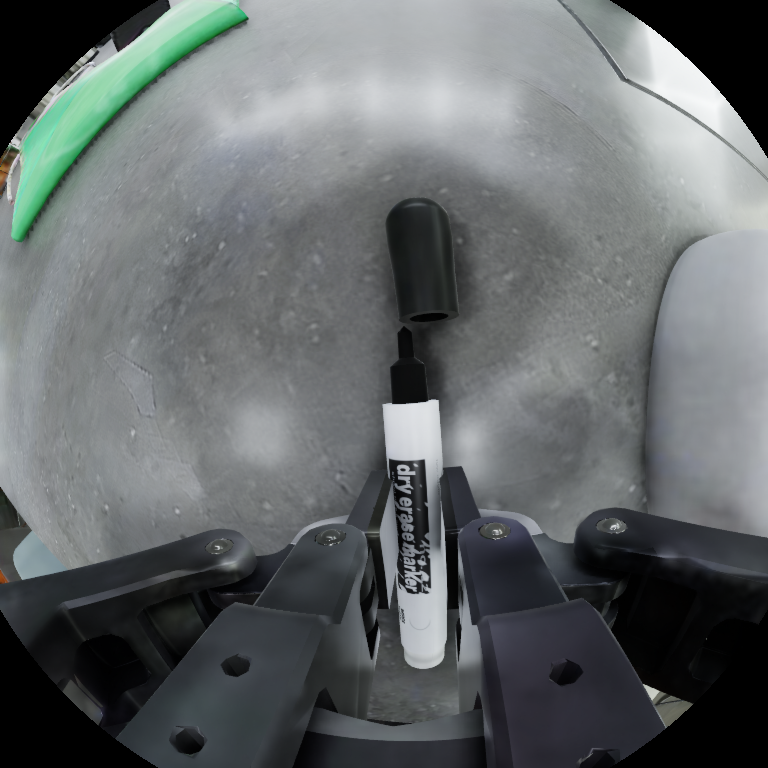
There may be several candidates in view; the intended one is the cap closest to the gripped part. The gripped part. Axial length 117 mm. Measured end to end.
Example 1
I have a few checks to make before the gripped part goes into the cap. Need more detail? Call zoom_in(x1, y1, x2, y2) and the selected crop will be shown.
zoom_in(320, 280, 480, 440)
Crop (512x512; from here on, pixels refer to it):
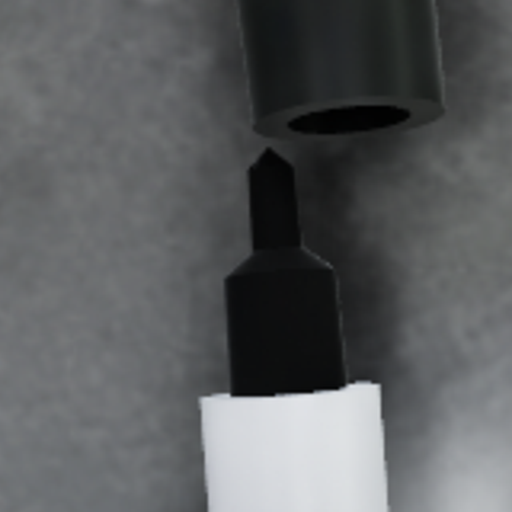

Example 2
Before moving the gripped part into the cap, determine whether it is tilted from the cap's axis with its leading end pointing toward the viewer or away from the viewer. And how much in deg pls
0°

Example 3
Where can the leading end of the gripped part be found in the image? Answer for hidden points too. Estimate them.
(268,146)

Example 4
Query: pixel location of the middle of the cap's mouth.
(348,120)

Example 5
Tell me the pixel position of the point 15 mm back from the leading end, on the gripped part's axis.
(283,321)

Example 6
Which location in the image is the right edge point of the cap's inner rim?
(411,115)

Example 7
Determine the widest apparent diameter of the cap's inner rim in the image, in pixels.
125

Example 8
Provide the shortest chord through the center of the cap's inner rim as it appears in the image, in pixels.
27

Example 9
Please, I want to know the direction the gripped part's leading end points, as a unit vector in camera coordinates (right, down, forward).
[-0.08, -1.00, 0.01]

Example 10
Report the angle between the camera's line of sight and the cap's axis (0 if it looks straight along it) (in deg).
78

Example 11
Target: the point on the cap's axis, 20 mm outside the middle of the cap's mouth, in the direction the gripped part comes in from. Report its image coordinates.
(370,357)

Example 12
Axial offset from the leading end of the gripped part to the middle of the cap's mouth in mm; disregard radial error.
1 mm

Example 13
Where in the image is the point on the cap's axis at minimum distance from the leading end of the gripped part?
(350,136)

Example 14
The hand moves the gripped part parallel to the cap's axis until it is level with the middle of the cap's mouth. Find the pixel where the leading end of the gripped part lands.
(266,131)
